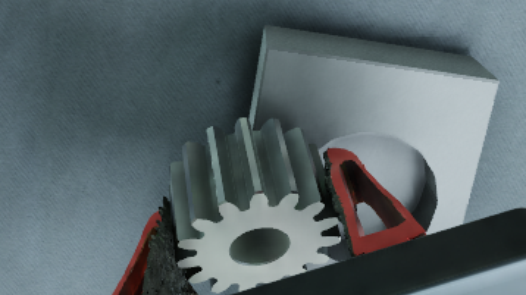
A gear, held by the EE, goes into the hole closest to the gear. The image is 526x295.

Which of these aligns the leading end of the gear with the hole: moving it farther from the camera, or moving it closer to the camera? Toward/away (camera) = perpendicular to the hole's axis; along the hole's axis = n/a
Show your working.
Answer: Leading end at [244, 171], hole at [364, 200]
Gap along the axis ≈ 11.3 mm
Pushed straight in, it lands at [244, 155]
Its miss has a component of 65.1 px closer to the camera
Scale that way ≈ 3.11 px/mm
Offset = 65.1 / 3.11 = 20.9 mm
=> farther
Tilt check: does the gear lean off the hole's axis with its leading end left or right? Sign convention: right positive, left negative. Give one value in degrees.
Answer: -4
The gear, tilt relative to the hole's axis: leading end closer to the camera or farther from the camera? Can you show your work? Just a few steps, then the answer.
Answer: If it were straight, the gear would be seen about 24° from end-on
It's seen about 49° from end-on
Its back end leans 49 - 24 = 25° farther from the camera, so its leading end points closer to the camera
=> closer
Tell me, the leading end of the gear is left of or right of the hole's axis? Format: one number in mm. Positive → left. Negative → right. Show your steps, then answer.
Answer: Leading end at [244, 171], hole at [364, 200]
Gap along the axis ≈ 11.3 mm
Pushed straight in, it lands at [244, 155]
Its miss has a component of 110.2 px left
Scale that way ≈ 3.39 px/mm
Offset = 110.2 / 3.39 = 32.5 mm
=> 32.5
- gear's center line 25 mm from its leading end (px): [259, 246]
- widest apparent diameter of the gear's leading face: 152 px
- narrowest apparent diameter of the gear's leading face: 100 px
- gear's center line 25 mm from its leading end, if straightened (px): [244, 213]
